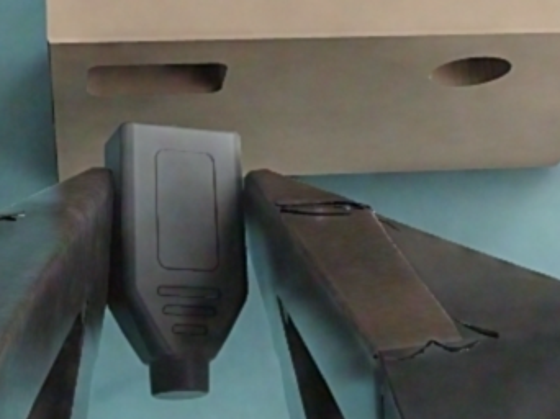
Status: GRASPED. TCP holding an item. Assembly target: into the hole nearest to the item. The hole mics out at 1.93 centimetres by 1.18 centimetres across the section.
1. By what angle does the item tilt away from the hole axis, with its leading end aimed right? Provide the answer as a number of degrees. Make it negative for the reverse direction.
+1.2

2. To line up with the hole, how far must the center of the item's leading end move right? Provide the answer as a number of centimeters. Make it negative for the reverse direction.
-0.17

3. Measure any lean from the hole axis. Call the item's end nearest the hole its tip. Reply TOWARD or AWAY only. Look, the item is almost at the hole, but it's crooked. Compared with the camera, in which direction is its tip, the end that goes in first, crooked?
AWAY

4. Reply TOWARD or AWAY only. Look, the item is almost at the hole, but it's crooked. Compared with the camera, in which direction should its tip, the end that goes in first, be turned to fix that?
TOWARD

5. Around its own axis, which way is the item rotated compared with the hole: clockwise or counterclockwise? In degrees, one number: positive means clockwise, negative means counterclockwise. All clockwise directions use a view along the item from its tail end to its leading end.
+15.5

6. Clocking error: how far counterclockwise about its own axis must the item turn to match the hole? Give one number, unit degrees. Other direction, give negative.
+15.5

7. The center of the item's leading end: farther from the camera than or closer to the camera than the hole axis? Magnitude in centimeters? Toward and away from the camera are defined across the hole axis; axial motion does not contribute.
0.05 cm farther

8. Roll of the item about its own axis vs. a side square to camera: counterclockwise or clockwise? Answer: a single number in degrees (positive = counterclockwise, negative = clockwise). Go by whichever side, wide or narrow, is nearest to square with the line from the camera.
-19.8

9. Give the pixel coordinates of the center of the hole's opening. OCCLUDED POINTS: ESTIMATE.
(156, 79)

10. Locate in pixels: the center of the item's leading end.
(171, 135)

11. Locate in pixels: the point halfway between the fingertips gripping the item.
(180, 205)

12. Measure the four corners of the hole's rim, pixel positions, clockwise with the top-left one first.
(87, 65), (229, 62), (220, 92), (87, 96)

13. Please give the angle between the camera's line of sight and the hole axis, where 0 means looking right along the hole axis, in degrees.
68.9

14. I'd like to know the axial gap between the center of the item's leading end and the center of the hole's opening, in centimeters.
0.82

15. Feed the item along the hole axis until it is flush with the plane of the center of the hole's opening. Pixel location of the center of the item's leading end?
(168, 80)
